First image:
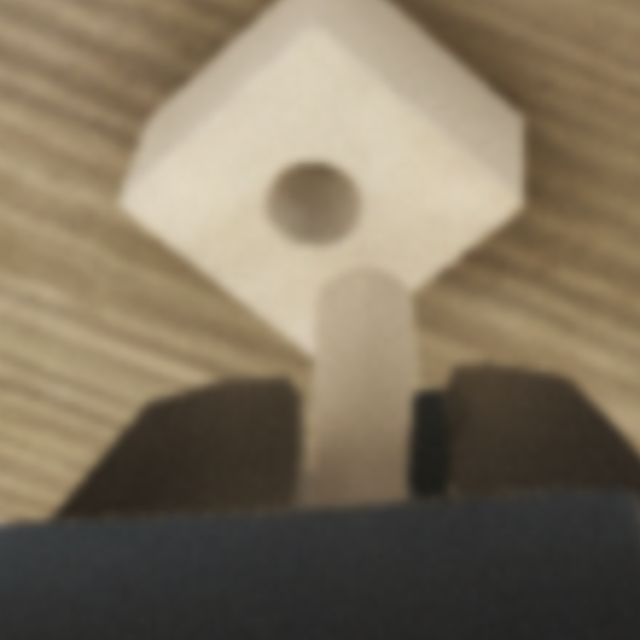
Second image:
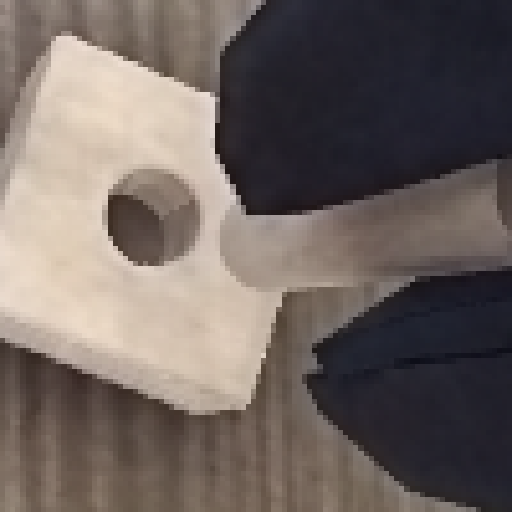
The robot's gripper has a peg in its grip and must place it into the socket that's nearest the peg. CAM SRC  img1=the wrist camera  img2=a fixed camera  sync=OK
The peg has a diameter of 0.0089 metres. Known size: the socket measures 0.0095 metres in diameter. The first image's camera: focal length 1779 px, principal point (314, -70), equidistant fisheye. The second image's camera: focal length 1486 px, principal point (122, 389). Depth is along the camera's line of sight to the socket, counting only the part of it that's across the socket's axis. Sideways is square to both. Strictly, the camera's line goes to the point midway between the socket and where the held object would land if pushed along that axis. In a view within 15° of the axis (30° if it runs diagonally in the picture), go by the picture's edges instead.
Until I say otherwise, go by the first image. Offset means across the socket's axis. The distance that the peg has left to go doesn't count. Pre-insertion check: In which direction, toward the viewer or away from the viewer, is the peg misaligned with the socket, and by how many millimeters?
Toward the viewer, 3.0 mm
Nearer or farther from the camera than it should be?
nearer
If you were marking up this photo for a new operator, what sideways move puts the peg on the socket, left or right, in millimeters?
Left, 6.2 mm
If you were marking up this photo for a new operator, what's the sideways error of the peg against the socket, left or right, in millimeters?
Right, 6.2 mm
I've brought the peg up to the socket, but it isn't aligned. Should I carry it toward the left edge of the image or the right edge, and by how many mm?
The left edge, 6.2 mm
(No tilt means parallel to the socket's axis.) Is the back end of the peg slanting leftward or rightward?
It slants rightward.
